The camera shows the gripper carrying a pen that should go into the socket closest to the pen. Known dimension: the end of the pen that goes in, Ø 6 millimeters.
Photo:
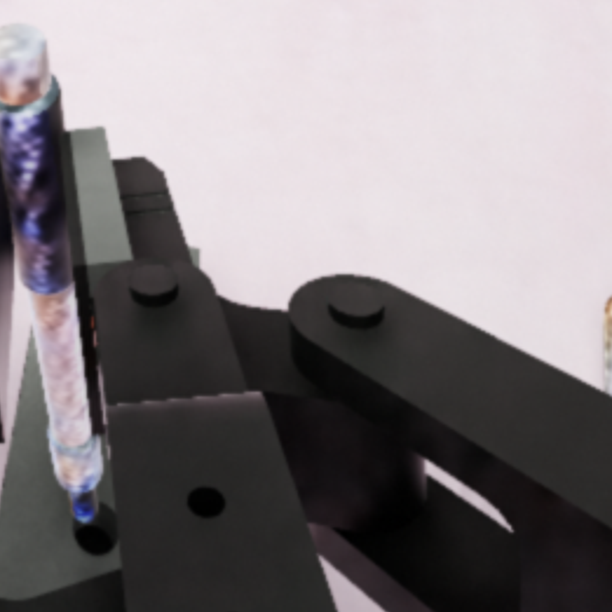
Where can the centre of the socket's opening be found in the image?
(96, 528)
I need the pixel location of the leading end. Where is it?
(85, 509)
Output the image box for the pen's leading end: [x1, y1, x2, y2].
[71, 495, 98, 524]
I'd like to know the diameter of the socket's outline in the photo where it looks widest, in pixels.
55 px
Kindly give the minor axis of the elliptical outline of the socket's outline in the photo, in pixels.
47 px
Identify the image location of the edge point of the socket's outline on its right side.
(120, 528)
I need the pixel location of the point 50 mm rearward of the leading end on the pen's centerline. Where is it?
(67, 394)
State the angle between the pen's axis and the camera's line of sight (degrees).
23°
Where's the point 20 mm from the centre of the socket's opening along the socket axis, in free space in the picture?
(102, 501)
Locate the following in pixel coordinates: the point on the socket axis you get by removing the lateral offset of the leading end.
(98, 518)
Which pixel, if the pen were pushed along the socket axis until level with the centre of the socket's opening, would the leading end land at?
(83, 519)
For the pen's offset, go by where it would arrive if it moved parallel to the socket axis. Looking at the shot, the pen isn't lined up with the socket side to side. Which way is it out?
Left
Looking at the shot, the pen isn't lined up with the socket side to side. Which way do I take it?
Right
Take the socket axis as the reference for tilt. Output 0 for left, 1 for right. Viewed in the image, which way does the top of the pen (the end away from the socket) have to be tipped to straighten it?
1
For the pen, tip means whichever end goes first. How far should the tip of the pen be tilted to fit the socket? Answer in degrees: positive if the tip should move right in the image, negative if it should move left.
-7°
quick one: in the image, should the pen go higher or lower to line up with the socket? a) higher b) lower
b
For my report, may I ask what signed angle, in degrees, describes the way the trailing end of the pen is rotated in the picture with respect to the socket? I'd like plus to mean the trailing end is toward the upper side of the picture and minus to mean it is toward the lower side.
+8°
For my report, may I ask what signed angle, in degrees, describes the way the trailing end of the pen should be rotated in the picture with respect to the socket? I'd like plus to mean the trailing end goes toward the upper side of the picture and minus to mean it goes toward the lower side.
-8°
